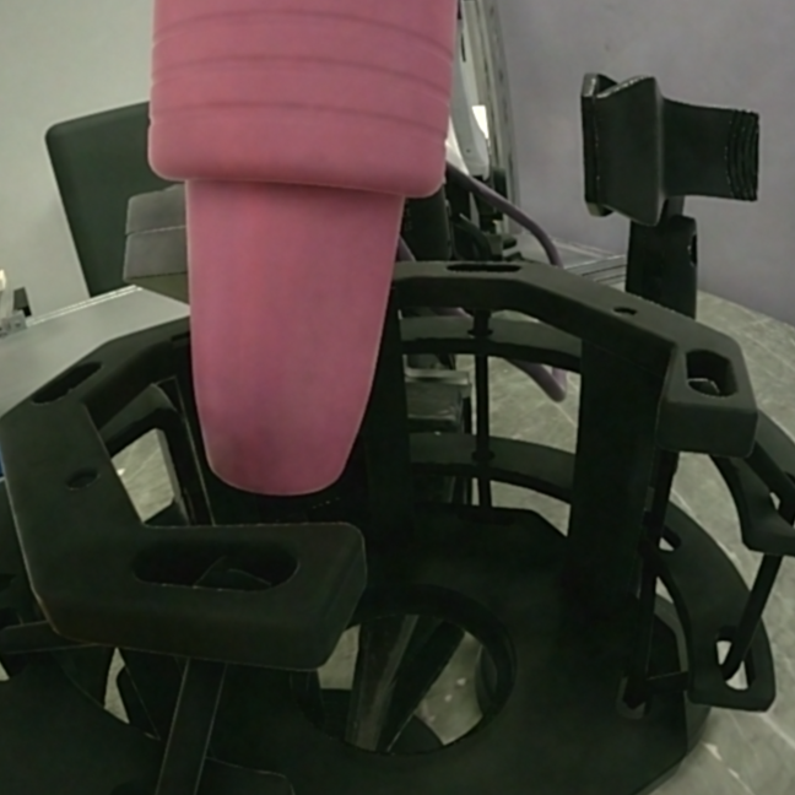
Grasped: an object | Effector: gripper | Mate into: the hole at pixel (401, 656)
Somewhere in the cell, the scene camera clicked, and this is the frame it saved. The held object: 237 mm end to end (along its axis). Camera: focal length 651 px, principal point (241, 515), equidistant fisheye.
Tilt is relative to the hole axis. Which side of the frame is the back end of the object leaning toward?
Right

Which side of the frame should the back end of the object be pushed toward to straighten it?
Left

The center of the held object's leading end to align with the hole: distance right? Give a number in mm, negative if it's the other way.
13.3

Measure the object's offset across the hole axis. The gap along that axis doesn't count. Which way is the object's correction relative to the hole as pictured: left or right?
Right

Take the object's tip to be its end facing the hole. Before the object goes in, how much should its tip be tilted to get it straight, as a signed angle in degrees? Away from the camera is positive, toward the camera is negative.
+7.7°

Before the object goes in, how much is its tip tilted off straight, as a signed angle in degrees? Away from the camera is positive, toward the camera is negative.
-7.7°

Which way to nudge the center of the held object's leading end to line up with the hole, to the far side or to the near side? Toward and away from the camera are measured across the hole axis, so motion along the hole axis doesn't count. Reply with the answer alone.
Near side

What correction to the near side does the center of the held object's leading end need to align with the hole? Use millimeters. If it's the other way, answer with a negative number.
8.3

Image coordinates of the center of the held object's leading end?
(275, 470)

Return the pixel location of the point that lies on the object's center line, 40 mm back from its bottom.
(297, 136)

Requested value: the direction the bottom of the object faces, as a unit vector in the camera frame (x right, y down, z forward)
[-0.05, 0.88, 0.47]

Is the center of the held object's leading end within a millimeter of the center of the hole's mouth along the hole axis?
No

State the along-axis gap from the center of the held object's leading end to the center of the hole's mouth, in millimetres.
27.9 mm

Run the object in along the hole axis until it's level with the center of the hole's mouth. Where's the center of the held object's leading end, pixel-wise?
(305, 626)

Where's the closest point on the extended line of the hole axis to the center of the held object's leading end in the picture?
(391, 491)
